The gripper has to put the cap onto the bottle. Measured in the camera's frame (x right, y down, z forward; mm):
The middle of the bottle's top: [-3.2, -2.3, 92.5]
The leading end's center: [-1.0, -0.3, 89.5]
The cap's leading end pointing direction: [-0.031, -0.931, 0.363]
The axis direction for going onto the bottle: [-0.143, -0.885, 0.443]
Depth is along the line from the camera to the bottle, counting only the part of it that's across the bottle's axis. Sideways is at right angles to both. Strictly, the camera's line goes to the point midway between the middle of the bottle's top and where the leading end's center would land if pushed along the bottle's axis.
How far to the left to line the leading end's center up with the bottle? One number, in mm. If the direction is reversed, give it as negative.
1.8

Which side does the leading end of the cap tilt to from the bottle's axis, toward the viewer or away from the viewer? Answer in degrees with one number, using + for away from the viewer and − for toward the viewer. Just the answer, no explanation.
-5.0

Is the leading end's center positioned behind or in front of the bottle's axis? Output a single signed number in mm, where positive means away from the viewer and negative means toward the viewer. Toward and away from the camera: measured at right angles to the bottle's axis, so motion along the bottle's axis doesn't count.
-1.7

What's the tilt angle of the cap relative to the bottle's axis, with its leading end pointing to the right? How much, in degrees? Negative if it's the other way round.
6.7
